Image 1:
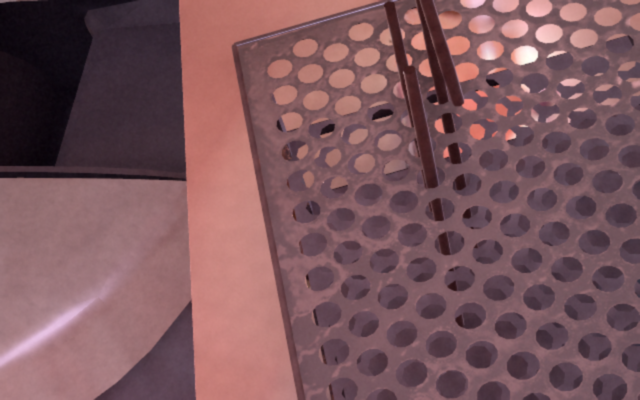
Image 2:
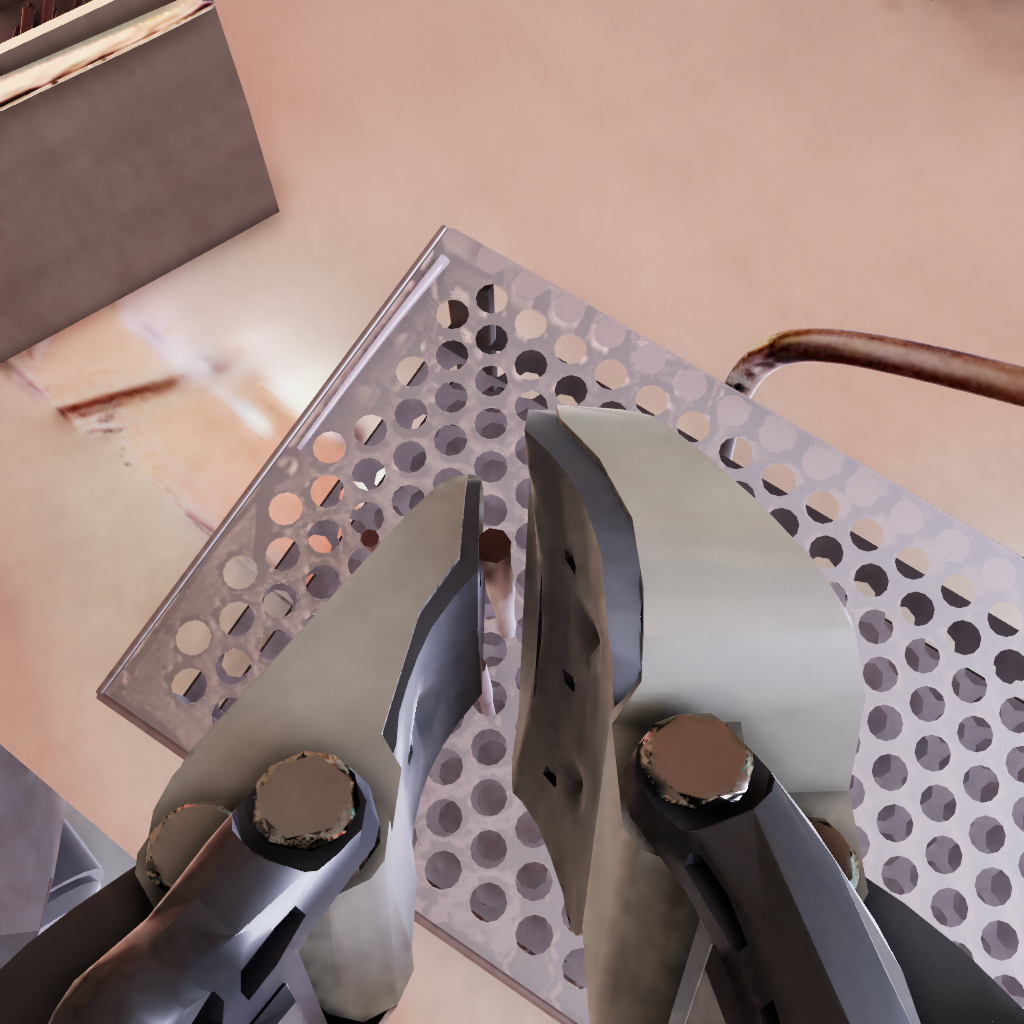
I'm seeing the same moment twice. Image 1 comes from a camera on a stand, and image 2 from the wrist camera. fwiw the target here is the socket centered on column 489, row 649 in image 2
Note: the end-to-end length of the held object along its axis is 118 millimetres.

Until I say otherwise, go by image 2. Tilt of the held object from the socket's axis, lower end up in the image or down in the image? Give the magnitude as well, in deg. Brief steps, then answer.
Lower end at (507, 631)
50 mm back along its center line: (504, 608)
If it were straight, that would be at (505, 581)
The difference has a component of 26.9 px down in the image
At about 6.06 px/mm, that's 26.9 / 6.06 = 4.4 mm
Its rear end leans asin(4.4 / 50) = 5° that way, so its lower end points up in the image
=> 5° up

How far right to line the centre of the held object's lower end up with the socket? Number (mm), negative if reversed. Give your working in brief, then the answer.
Lower end at (507, 631), socket at (489, 649)
Gap along the axis ≈ 24.3 mm
Pushed straight in, it lands at (508, 648)
Its miss has a component of 18.9 px right
Scale that way ≈ 4.37 px/mm
Offset = 18.9 / 4.37 = 4.3 mm
=> -4.3

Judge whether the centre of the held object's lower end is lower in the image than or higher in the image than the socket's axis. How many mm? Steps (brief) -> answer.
Lower end at (507, 631), socket at (489, 649)
Gap along the axis ≈ 24.3 mm
Pushed straight in, it lands at (508, 648)
Its miss has a component of 0.9 px up in the image
Scale that way ≈ 4.36 px/mm
Offset = 0.9 / 4.36 = 0.2 mm
=> 0.2 mm higher
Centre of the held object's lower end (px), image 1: (458, 101)
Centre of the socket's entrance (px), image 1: (457, 153)
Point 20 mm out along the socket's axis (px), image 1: (448, 105)
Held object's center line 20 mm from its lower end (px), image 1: (443, 53)
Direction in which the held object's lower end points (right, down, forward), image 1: [0.28, 0.55, 0.79]
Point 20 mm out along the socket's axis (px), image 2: (487, 635)
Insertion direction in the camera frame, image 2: [0.01, 0.27, 0.96]
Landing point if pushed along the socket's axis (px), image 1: (469, 159)
